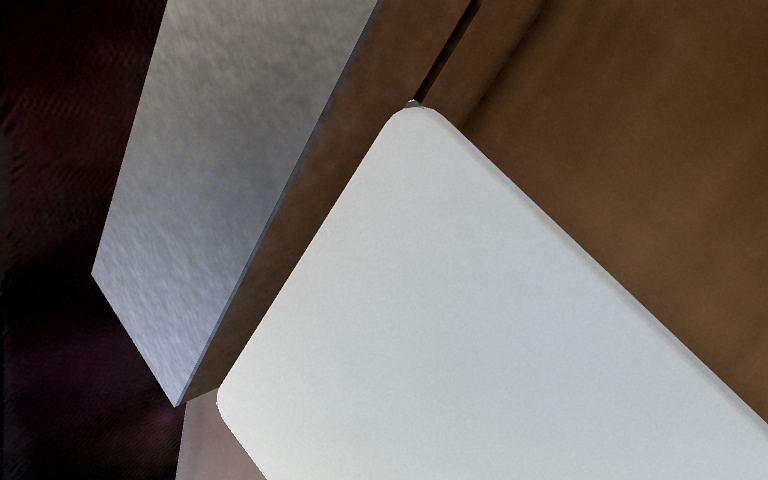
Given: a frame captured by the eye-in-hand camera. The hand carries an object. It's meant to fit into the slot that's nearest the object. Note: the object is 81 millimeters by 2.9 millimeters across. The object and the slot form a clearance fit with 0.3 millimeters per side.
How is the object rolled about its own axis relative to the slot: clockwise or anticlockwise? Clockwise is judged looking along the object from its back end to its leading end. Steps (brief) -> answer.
Across its leading end, its midline runs from (219, 391) to (399, 106)
Matched to the slot, that would run from (225, 388) to (393, 107)
So it's rolled about 3° clockwise
Answer: clockwise

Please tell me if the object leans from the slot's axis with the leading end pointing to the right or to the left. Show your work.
Leading end at (292, 276)
30 mm back along its center line: (405, 409)
If it were straight, that would be at (399, 414)
The difference has a component of 6.2 px to the right
At about 6.25 px/mm, that's 6.2 / 6.25 = 1.0 mm
Its back end leans asin(1.0 / 30) = 2° that way, so its leading end points to the left
Answer: left

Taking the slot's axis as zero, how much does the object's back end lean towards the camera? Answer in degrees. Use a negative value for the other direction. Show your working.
If it were straight, the object would be seen about 67° from end-on
It's seen about 70° from end-on
Its back end leans 70 - 67 = 3° further from the camera, so its leading end points nearer to the camera
Answer: -3
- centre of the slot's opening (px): (398, 131)
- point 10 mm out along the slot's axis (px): (433, 168)
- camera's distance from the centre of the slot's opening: 11.4 cm
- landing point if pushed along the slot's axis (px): (265, 241)
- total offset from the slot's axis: 31.3 mm
